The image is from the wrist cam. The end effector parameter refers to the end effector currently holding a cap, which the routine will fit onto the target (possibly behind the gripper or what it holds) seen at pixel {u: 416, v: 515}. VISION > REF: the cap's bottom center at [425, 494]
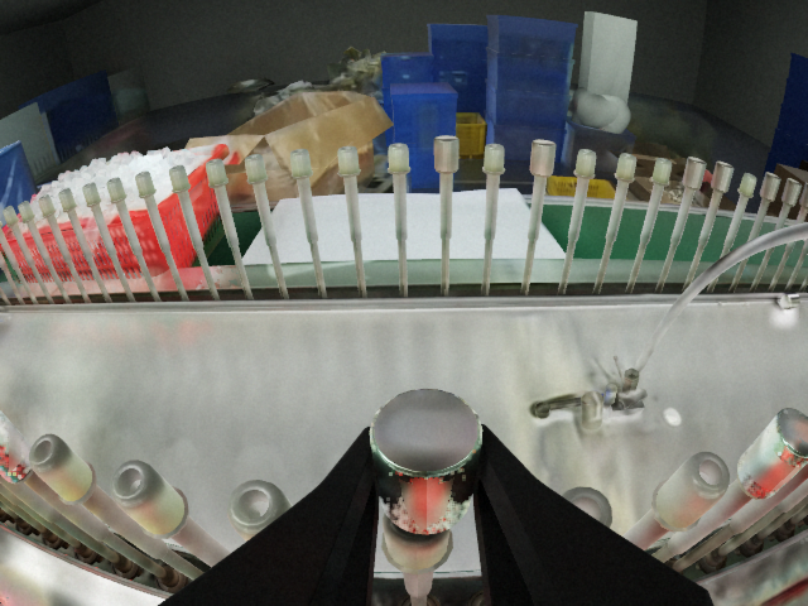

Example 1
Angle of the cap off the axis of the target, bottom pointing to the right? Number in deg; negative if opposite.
+1

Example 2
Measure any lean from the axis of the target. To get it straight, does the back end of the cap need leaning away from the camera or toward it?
Toward the camera

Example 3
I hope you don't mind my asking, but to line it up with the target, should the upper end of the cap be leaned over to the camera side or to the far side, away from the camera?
Camera side

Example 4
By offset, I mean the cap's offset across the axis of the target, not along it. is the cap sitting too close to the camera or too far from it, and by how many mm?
too far from the camera, 4.7 mm

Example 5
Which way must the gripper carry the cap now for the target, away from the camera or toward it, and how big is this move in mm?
Toward the camera, 4.7 mm.
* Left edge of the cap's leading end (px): [380, 493]
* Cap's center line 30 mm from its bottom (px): [426, 433]
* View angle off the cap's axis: 28 degrees
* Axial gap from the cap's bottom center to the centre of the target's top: 5.2 mm
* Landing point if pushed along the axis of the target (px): [425, 500]
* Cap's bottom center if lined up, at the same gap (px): [416, 508]
